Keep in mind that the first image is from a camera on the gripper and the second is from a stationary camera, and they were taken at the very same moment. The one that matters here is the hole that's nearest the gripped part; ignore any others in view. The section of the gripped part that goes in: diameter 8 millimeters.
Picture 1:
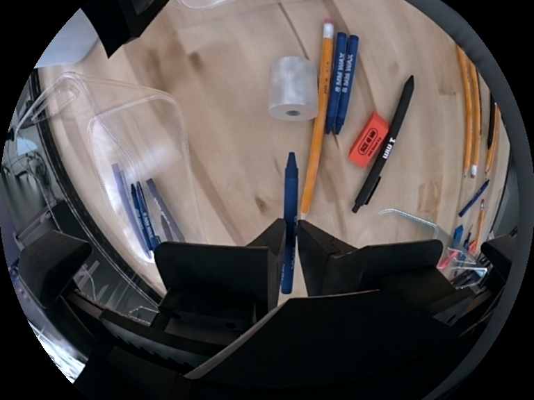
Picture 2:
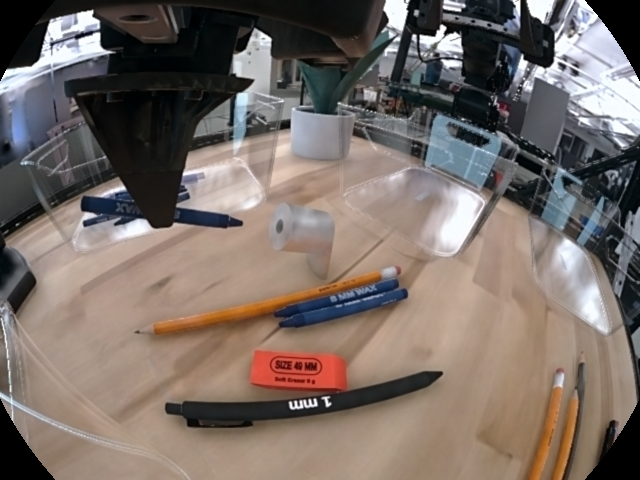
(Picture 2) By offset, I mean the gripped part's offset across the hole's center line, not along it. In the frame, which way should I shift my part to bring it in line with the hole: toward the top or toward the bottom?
top
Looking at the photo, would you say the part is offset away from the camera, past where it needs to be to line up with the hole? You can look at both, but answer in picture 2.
Yes
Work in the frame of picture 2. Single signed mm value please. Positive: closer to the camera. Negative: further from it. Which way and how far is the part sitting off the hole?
-1.3
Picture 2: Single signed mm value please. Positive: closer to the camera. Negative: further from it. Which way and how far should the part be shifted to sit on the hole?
1.3
